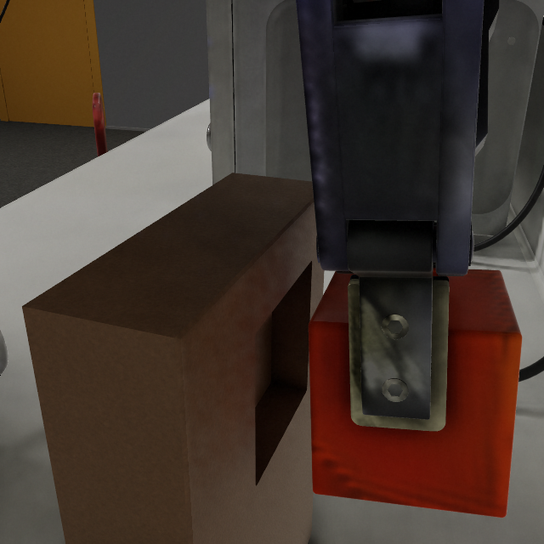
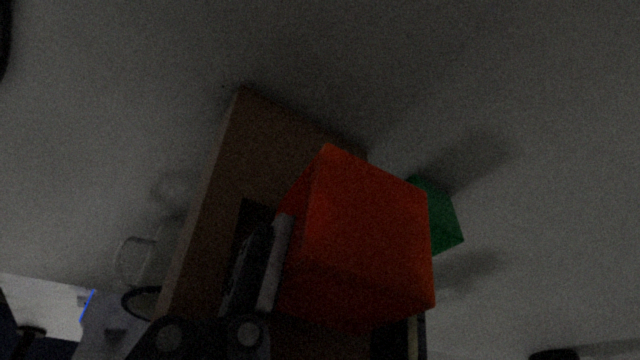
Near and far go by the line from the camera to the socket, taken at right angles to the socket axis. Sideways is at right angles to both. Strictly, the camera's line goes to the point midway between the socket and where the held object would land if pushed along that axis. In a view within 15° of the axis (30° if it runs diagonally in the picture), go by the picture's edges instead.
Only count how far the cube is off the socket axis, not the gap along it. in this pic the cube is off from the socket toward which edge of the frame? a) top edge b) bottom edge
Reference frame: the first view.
a
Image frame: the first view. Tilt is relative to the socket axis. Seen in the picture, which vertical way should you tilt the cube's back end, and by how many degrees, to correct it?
Down, 7°
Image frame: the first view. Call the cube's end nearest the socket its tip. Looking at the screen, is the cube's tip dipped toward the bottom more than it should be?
Yes
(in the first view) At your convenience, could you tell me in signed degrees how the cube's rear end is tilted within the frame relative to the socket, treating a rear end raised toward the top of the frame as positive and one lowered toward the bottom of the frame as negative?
+7°
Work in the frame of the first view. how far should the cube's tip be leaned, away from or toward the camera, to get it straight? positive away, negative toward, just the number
+2°
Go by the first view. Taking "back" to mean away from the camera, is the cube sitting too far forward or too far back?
too far forward
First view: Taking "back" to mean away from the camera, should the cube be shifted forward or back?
back
